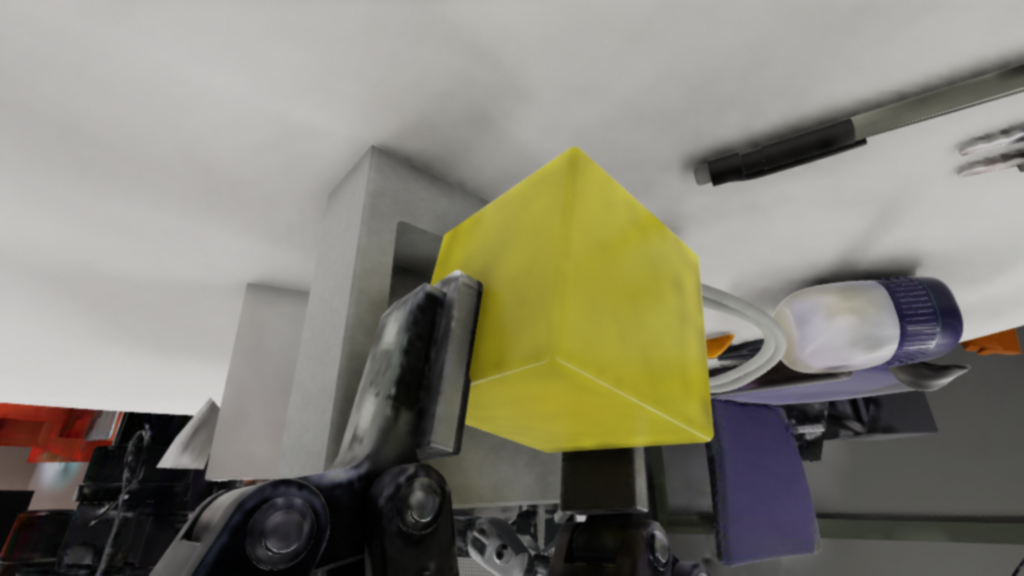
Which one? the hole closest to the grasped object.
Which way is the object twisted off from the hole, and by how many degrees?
Clockwise, 12°

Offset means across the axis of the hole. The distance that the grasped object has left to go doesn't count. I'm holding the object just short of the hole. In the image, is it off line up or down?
down

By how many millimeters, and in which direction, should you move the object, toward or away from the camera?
7.8 mm away from the camera
